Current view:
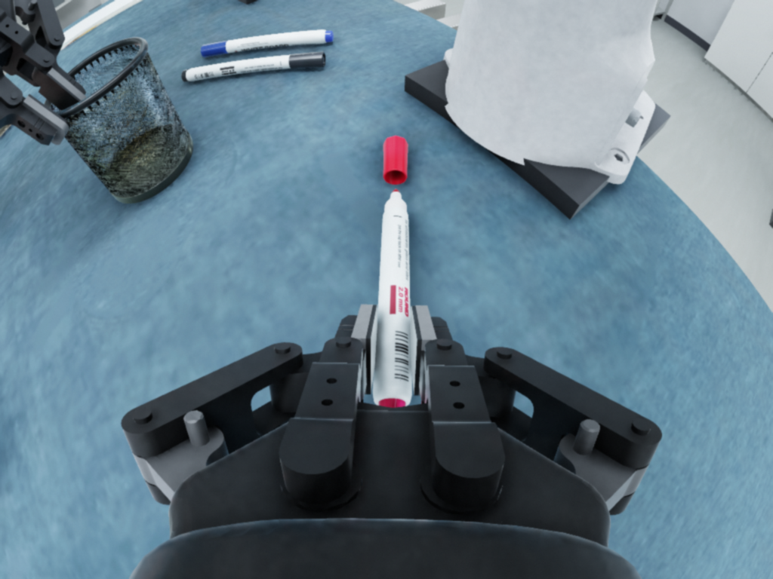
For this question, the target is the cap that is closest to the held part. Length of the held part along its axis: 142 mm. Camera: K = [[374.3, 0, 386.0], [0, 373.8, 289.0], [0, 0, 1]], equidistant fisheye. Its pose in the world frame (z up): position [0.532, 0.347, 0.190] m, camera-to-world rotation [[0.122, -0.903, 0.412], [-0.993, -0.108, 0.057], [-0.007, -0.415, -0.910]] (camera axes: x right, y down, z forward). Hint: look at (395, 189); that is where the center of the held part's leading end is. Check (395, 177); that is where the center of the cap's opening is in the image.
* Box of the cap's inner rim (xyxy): [384, 170, 405, 184]
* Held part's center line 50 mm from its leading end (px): (395, 246)
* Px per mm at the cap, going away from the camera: 1.0
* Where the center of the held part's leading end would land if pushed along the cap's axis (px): (396, 174)
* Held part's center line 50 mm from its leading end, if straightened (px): (394, 260)
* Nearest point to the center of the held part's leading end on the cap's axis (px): (394, 192)
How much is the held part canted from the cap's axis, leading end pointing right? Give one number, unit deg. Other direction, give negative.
0
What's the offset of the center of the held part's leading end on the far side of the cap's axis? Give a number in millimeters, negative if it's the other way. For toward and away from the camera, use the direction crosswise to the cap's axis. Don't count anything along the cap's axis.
-3.0
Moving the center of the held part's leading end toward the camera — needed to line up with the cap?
No
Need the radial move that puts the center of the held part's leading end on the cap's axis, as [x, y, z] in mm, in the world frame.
[-0.1, 0.6, -3.0]
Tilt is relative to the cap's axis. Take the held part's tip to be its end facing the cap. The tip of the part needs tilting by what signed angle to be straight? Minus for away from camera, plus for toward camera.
+14°
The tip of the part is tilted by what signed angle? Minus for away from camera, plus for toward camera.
-14°
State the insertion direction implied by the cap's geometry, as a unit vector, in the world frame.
[1.00, 0.10, 0.00]
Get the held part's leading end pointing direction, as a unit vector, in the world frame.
[0.97, 0.09, -0.25]
